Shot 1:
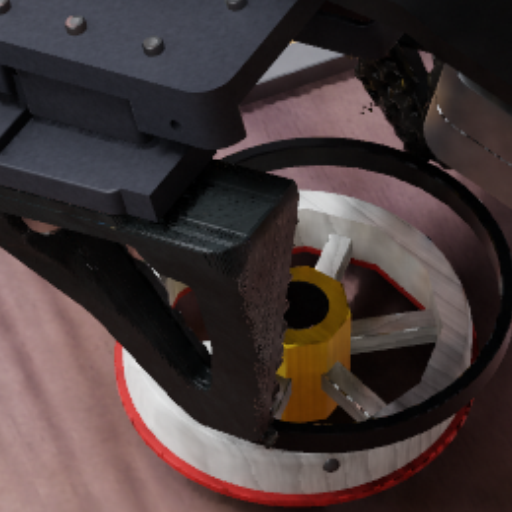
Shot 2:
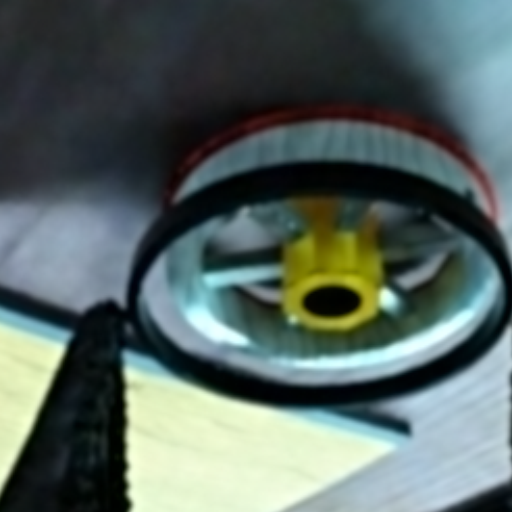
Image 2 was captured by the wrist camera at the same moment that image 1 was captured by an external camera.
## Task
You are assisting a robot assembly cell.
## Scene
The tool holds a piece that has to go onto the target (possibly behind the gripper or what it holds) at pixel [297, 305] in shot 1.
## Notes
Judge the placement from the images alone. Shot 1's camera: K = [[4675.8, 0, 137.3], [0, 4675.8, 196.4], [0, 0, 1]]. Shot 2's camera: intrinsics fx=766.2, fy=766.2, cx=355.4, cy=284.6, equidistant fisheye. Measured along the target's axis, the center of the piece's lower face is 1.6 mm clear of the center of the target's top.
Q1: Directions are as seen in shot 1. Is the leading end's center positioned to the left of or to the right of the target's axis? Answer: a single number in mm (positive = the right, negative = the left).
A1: 5
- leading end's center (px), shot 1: (322, 301)
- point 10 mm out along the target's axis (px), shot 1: (297, 271)
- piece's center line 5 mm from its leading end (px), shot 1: (322, 284)
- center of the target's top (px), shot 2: (332, 302)
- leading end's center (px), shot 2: (321, 296)
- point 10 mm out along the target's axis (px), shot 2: (334, 346)
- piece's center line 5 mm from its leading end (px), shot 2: (322, 318)
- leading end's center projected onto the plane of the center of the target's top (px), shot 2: (321, 289)
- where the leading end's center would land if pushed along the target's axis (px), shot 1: (322, 306)
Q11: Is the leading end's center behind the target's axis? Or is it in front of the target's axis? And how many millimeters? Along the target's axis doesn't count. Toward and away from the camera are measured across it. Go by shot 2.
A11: in front, 4 mm
